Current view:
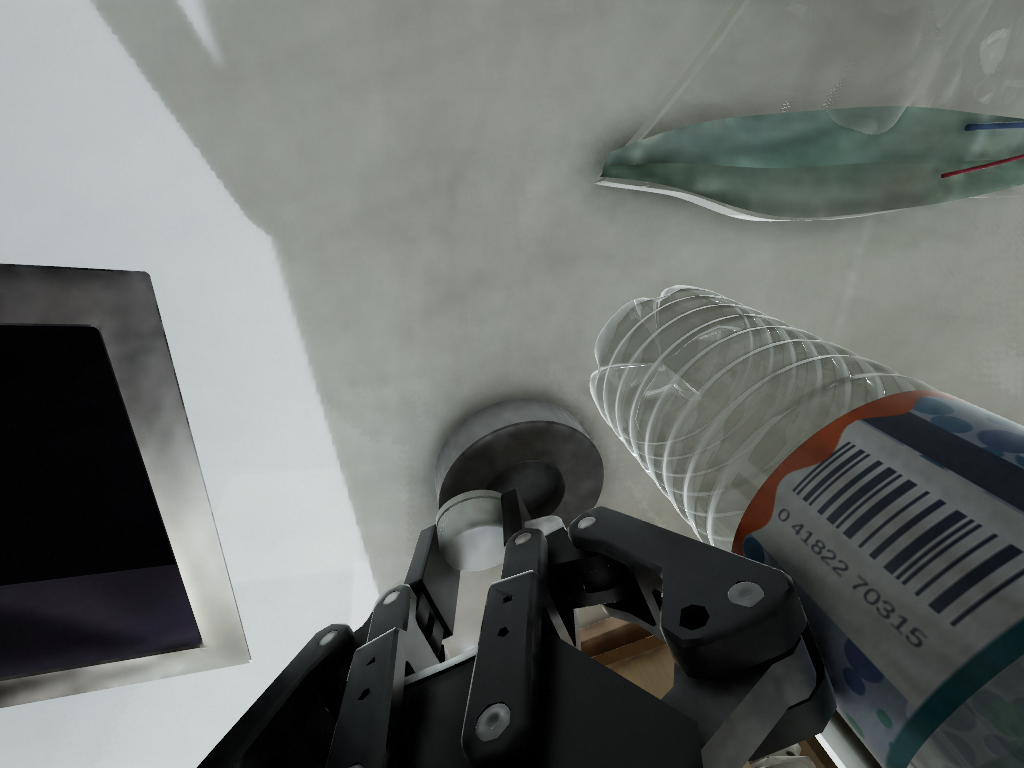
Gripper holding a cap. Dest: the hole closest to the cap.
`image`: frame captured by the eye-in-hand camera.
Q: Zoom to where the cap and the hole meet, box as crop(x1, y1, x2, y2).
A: crop(290, 340, 630, 680)
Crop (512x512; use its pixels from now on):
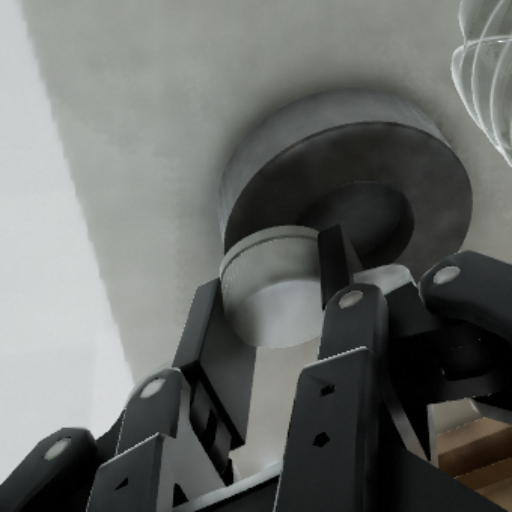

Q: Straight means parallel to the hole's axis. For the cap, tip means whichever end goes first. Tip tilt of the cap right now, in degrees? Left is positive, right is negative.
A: -4°

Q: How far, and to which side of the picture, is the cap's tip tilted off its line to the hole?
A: 4° to the right

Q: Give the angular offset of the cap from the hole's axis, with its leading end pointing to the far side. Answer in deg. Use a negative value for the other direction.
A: -9

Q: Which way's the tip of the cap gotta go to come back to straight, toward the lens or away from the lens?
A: Away

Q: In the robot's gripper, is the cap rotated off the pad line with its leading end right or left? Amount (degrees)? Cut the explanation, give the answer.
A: Right, 2 degrees

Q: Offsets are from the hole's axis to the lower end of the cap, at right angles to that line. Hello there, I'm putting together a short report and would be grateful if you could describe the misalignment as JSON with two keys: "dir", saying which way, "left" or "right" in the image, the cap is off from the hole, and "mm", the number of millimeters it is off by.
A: {"dir": "left", "mm": 21.6}

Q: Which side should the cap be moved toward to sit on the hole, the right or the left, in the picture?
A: right

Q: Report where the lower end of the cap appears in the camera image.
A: (278, 265)

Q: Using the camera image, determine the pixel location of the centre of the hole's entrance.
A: (354, 233)

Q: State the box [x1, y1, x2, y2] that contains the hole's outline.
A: [290, 180, 414, 282]

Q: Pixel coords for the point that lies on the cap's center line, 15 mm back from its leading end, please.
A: (287, 315)

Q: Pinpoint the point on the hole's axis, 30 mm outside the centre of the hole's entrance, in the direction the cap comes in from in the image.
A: (388, 317)

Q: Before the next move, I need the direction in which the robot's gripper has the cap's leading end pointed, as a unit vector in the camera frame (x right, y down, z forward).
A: [-0.21, -0.58, 0.79]

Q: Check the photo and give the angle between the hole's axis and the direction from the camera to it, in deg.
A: 43 degrees

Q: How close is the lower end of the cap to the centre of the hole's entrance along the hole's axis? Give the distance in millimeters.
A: 5.6 mm

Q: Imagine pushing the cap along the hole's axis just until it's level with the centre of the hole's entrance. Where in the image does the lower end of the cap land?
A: (275, 250)
